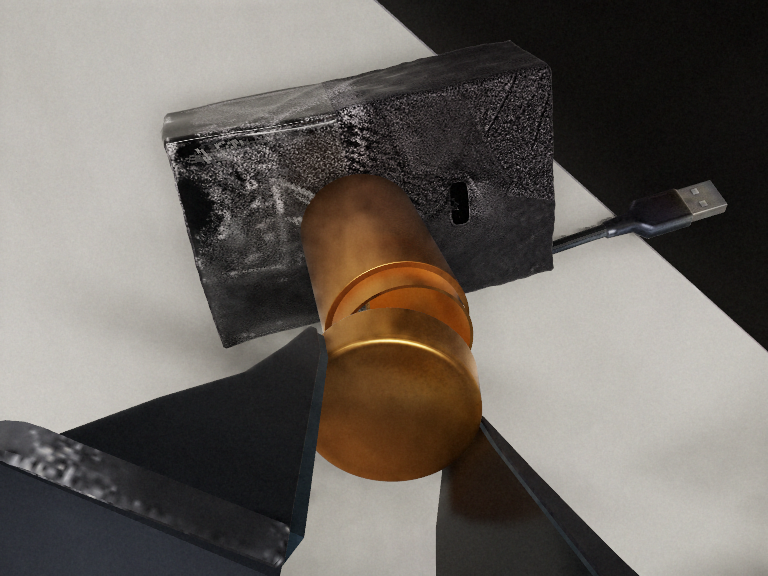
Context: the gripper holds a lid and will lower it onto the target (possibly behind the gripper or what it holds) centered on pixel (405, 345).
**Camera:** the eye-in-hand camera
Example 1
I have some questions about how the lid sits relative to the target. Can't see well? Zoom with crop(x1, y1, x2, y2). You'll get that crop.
crop(240, 180, 610, 550)
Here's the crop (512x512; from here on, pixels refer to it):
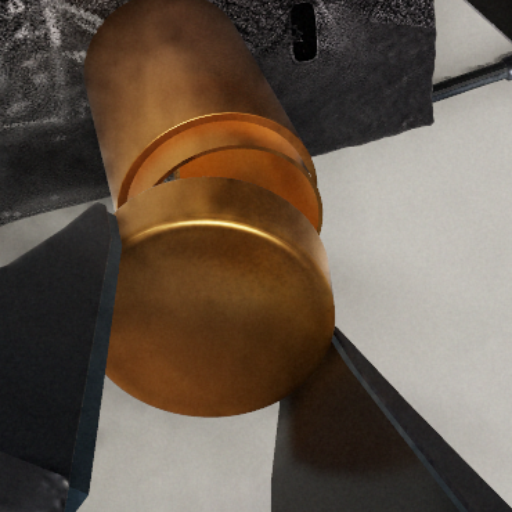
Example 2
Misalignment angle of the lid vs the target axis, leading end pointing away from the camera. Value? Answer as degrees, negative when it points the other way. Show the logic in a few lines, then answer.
Leading end at [208, 278]
10 mm back along its center line: [207, 324]
If it were straight, that would be at [224, 324]
The difference has a component of 4.9 px towards the camera
At about 5.82 px/mm, that's 4.9 / 5.82 = 0.8 mm
Its tail end leans asin(0.8 / 10) = 5° that way, so its leading end points away from the camera
=> 5
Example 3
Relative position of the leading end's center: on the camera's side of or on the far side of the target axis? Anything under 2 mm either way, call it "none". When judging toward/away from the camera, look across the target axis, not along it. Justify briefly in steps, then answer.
Leading end at [208, 278], target at [229, 229]
Gap along the axis ≈ 17.2 mm
Pushed straight on, it lands at [185, 211]
Its miss has a component of 32.6 px towards the camera
Scale that way ≈ 5.25 px/mm
Offset = 32.6 / 5.25 = 6.2 mm
=> camera's side
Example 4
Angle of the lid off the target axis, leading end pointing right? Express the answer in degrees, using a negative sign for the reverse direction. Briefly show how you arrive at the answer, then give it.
Leading end at [208, 278]
10 mm back along its center line: [207, 324]
If it were straight, that would be at [224, 324]
The difference has a component of 16.4 px left
At about 7.68 px/mm, that's 16.4 / 7.68 = 2.1 mm
Its tail end leans asin(2.1 / 10) = 12° that way, so its leading end points right
=> 12
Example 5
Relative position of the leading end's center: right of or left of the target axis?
left
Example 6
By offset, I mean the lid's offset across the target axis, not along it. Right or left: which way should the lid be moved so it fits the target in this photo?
right
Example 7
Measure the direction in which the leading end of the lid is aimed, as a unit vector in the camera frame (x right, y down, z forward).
[0.03, -0.49, 0.87]
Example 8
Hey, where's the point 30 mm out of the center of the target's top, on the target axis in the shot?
[280, 357]
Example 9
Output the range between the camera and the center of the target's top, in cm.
16.1 cm
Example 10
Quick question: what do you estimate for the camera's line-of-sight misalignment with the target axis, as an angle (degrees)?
37°
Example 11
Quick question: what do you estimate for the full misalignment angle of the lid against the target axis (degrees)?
13°
